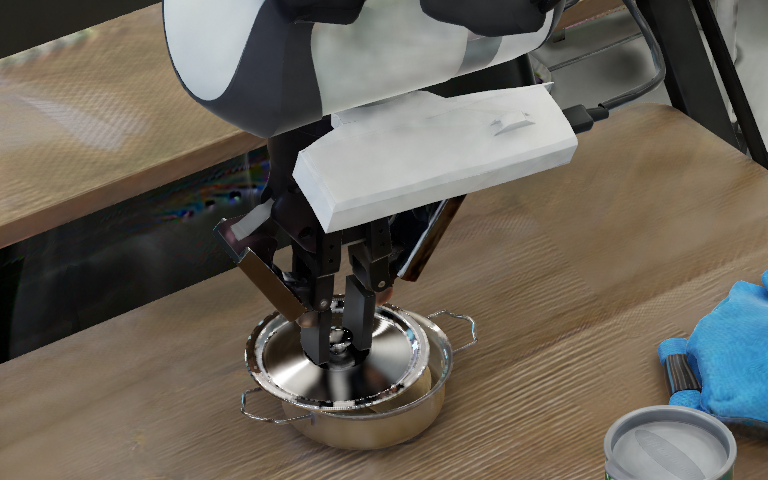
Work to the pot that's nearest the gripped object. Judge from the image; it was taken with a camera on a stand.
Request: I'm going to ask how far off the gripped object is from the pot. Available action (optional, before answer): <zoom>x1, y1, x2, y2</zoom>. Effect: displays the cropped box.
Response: <zoom>130, 100, 510, 480</zoom>
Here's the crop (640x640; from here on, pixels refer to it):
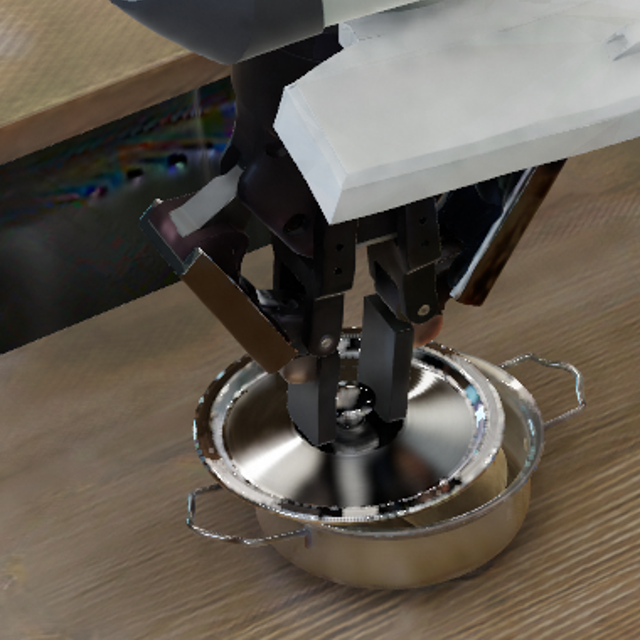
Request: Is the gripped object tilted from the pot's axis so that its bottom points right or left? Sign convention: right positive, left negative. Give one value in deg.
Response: -1
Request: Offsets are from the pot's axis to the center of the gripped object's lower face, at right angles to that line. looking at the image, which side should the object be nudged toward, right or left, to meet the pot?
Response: right
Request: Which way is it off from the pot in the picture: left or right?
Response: Left
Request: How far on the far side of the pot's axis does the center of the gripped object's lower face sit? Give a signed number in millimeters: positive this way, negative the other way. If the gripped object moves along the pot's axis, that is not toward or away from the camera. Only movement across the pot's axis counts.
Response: -5.2
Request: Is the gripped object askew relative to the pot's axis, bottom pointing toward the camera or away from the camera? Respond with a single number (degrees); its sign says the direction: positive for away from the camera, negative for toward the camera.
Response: 1
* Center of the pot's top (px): x=389, y=434
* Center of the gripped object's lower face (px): x=349, y=430
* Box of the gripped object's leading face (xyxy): [217, 349, 481, 514]
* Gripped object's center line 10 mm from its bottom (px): x=348, y=405
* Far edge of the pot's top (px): x=385, y=342
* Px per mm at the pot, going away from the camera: 1.9
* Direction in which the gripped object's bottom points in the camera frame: [0.02, 0.81, 0.59]
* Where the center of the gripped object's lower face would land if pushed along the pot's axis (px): x=350, y=446
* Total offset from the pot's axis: 13.8 mm
